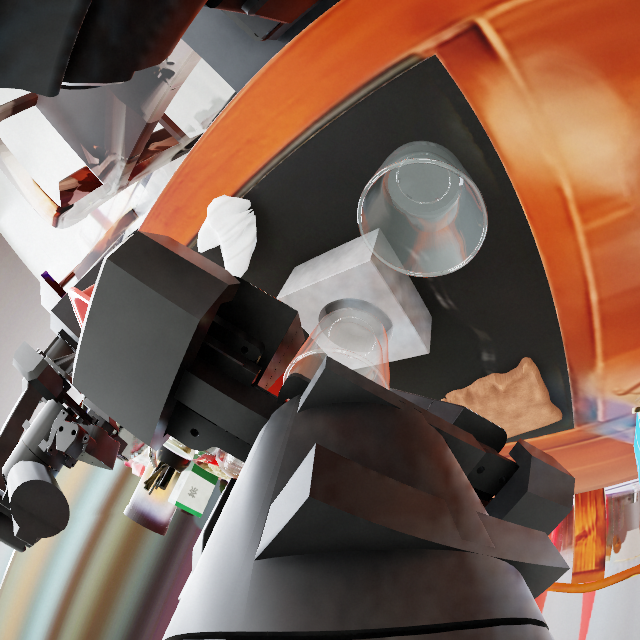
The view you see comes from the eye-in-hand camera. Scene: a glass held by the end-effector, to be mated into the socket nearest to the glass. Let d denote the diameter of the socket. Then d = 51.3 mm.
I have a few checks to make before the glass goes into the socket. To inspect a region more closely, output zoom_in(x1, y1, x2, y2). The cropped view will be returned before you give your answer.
zoom_in(250, 270, 400, 420)
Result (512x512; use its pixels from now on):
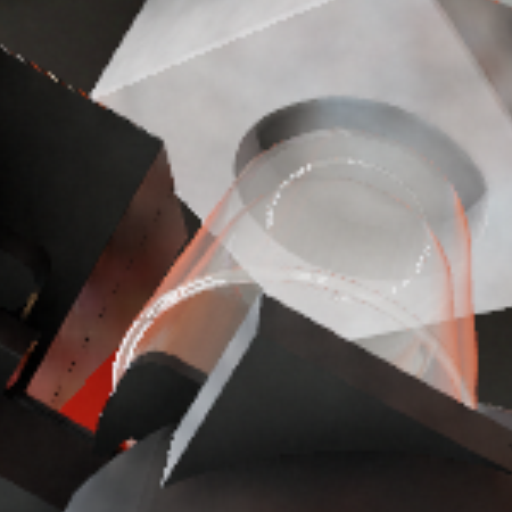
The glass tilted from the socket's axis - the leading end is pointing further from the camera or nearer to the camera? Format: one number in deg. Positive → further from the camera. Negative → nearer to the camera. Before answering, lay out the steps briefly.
If it were straight, the glass would be seen about 49° from end-on
It's seen about 32° from end-on
Its rear end leans 49 - 32 = 17° nearer to the camera, so its leading end points further from the camera
Answer: +17
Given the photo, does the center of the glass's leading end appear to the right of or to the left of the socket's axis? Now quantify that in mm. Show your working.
Leading end at (347, 230), socket at (359, 195)
Gap along the axis ≈ 8.4 mm
Pushed straight in, it lands at (356, 199)
Its miss has a component of 1.6 px to the left
Scale that way ≈ 5.08 px/mm
Offset = 1.6 / 5.08 = 0.3 mm
Answer: Left, 0.3 mm
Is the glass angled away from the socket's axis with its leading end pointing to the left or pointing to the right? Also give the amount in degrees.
0°
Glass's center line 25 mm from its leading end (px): (326, 303)
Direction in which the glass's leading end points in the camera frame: [0.23, -0.46, 0.86]
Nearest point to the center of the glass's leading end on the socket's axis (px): (350, 226)
